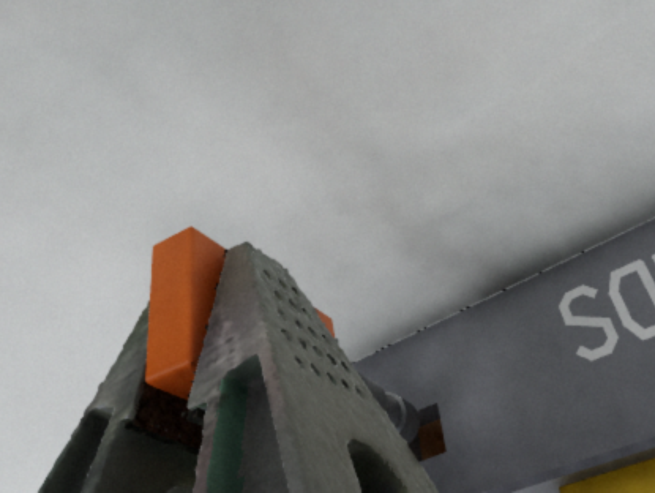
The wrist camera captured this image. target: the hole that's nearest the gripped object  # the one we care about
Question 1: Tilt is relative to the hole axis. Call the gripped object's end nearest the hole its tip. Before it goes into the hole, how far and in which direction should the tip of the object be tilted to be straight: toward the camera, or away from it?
13° toward the camera
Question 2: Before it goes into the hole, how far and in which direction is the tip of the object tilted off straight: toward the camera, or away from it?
13° away from the camera
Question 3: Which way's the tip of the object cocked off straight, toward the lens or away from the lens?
Away
